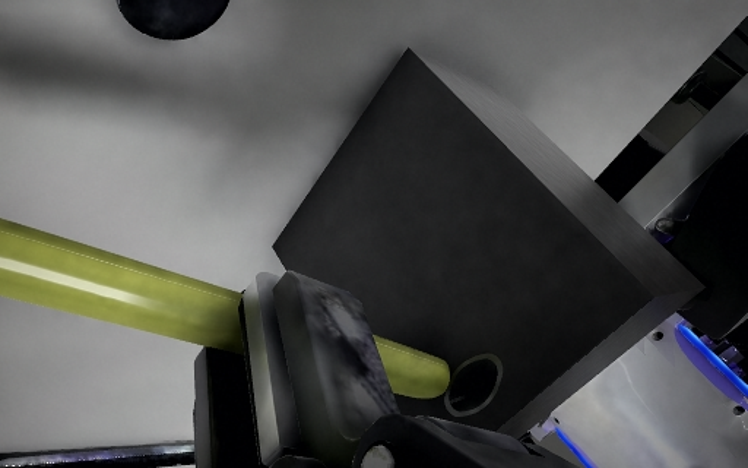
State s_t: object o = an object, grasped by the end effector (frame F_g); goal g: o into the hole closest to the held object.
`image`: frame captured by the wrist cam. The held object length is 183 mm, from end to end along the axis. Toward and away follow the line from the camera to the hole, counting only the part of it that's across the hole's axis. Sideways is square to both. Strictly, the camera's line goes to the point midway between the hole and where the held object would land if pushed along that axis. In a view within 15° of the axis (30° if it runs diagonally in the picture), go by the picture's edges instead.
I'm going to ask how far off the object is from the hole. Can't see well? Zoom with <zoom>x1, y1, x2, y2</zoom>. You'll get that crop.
<zoom>370, 308, 530, 468</zoom>
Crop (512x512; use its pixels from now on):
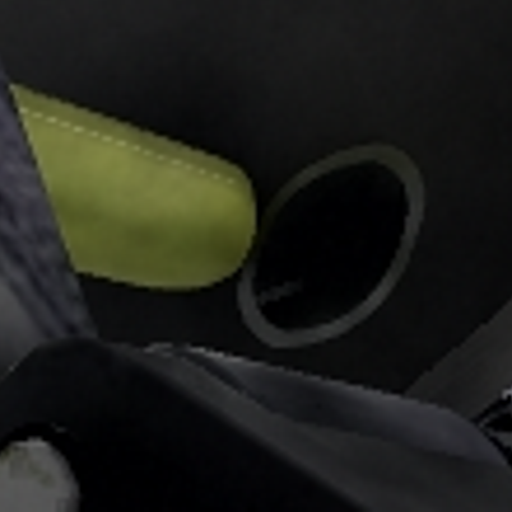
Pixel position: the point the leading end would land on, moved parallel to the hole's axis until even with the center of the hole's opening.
(236, 230)
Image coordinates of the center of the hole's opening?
(328, 247)
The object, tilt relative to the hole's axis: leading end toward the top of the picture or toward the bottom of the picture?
down
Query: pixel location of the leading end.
(222, 235)
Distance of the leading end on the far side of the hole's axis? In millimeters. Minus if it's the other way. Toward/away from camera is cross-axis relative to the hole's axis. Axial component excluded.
7
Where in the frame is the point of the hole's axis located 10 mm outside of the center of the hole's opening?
(254, 271)
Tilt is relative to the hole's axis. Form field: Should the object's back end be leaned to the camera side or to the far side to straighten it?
The back end should be leaned 4.7° to the camera side.
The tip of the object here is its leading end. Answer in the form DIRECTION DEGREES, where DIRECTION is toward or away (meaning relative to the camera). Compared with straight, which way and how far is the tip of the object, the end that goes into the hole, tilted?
toward 4.7
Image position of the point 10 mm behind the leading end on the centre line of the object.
(126, 207)
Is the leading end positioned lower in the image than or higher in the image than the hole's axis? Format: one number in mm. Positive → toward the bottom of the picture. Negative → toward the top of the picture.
-3
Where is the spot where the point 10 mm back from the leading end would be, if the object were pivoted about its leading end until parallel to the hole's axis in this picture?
(144, 258)
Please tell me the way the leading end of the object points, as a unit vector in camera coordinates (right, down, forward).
[0.76, 0.34, 0.55]
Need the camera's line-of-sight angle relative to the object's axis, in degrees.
45.7
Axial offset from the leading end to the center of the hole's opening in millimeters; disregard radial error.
2 mm
